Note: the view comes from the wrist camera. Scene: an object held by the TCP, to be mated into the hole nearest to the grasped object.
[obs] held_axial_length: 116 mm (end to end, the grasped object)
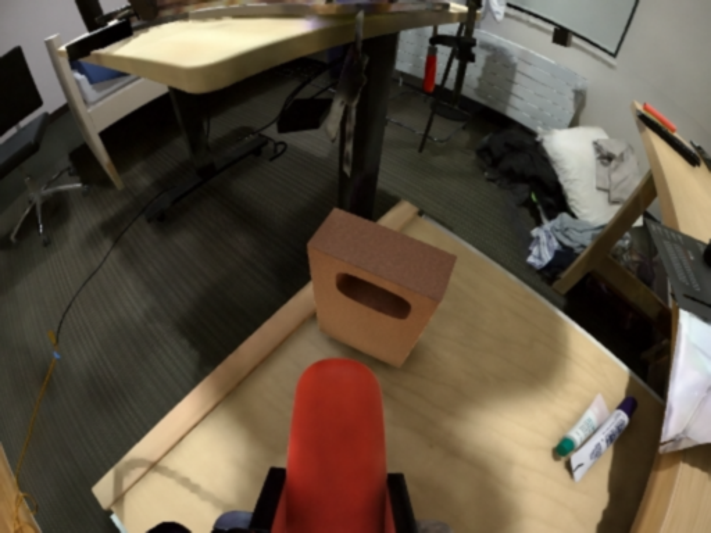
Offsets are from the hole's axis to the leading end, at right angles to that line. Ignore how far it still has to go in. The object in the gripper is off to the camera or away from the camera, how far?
Away from the camera, 4.6 mm.
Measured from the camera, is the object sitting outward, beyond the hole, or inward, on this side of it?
Outward
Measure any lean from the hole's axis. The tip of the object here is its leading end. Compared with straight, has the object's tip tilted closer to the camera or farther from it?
Closer to the camera.
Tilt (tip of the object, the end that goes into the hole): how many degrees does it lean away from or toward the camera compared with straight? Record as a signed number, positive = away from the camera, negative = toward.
-7.9°
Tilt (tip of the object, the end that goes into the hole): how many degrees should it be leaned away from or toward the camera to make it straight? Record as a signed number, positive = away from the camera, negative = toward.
7.9°
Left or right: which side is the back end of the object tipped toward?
Right
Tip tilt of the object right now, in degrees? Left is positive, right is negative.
+25.9°
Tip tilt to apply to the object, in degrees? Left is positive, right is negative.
-25.9°
